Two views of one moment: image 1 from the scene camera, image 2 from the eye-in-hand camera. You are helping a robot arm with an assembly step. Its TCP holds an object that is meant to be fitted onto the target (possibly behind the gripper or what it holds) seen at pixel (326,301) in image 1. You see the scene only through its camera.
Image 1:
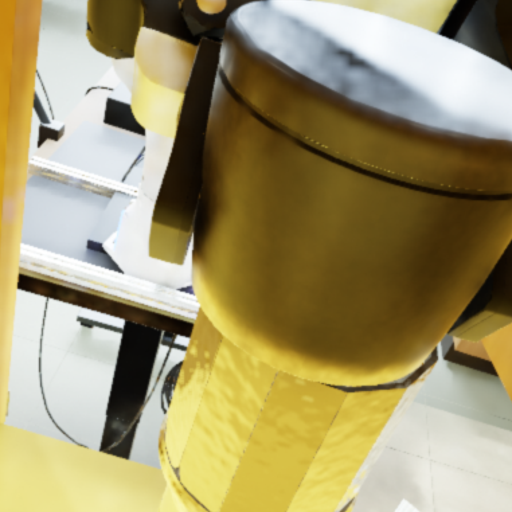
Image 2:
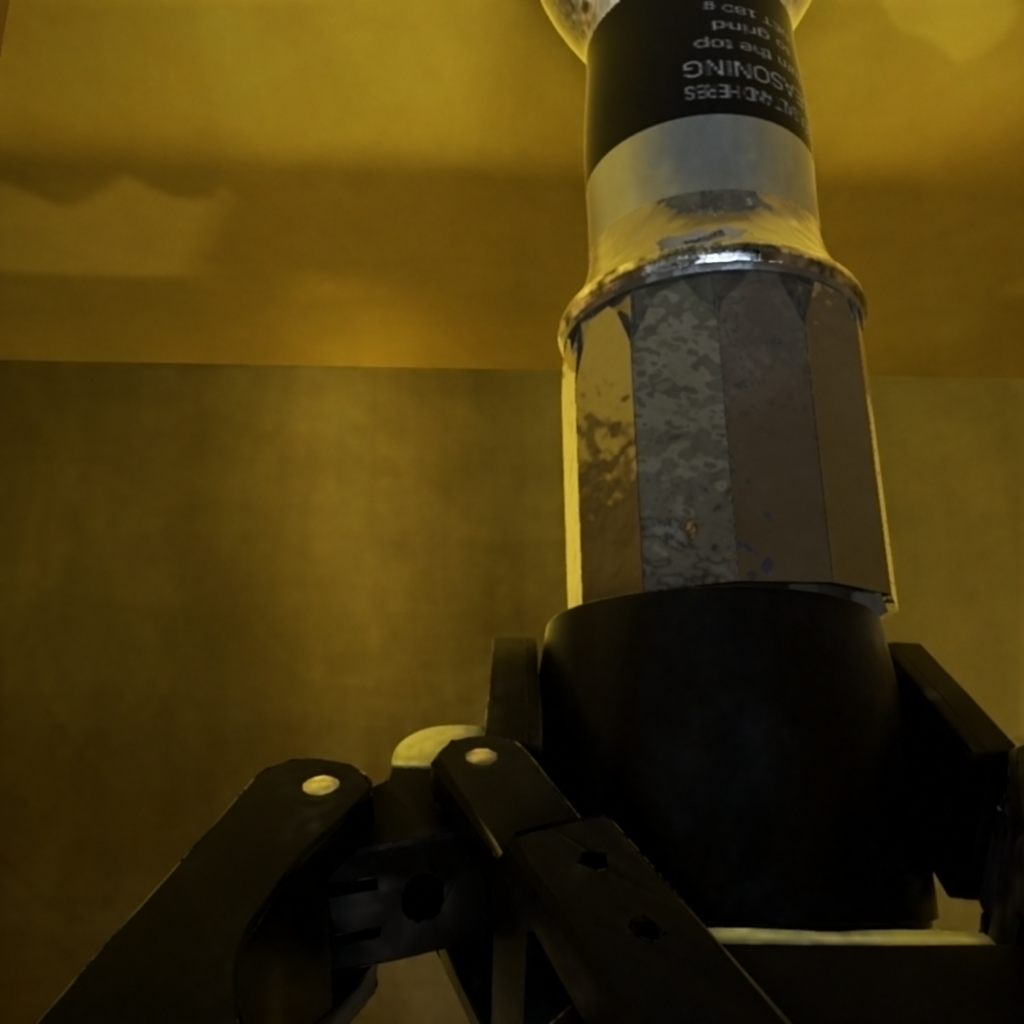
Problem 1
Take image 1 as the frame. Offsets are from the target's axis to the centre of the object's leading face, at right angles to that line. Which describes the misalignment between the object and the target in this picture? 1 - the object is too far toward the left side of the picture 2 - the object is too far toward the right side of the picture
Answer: 1
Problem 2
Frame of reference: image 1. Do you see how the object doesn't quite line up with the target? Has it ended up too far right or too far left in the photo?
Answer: It's ended up too far left.
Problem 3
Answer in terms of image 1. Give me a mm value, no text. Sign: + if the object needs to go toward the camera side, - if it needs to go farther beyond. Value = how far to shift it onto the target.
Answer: -1
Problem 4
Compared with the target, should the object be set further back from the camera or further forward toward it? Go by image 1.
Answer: Further back
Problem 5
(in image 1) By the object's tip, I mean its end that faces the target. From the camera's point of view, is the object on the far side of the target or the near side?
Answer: The near side
